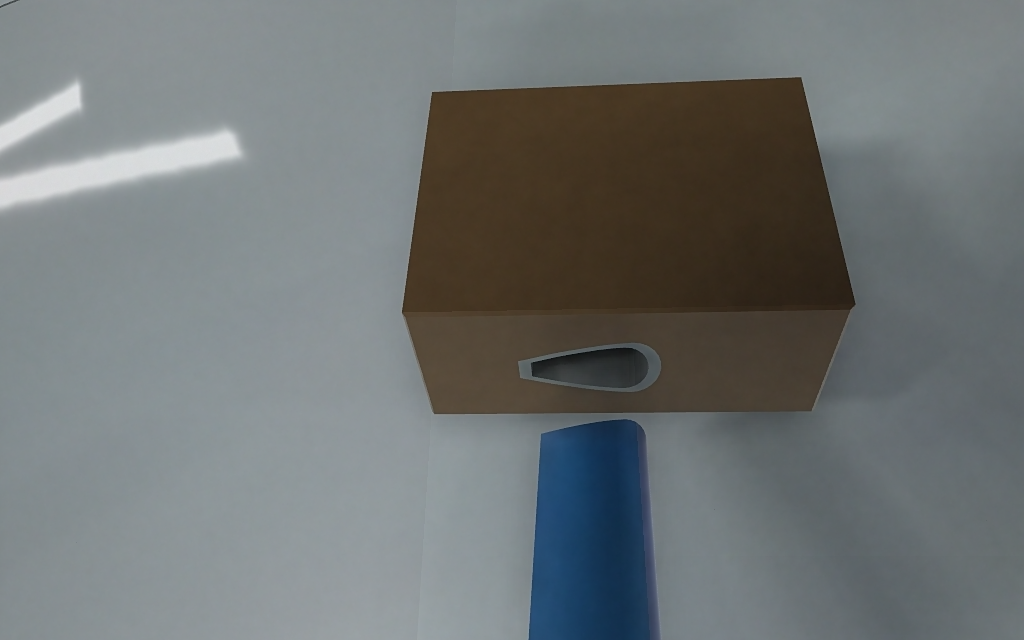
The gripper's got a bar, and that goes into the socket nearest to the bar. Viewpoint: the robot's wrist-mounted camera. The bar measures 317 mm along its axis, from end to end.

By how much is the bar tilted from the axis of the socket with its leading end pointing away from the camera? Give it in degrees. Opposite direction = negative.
17
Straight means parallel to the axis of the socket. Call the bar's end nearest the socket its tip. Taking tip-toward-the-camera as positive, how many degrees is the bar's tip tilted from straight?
-17 degrees
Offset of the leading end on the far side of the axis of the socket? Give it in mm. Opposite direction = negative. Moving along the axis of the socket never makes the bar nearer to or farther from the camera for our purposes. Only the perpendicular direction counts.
1.6
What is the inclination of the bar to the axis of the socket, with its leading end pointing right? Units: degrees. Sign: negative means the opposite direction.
1
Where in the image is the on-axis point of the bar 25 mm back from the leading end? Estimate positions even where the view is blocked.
x=595, y=615
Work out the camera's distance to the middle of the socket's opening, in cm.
11.4 cm
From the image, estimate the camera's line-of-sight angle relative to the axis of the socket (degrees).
57°
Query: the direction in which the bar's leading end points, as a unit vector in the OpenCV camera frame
[0.07, -0.60, 0.80]
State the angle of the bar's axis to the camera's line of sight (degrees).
45°
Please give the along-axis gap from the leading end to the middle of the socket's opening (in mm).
9.7 mm
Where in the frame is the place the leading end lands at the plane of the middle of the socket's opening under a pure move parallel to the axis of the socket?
x=592, y=375
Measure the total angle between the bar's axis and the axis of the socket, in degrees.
17°
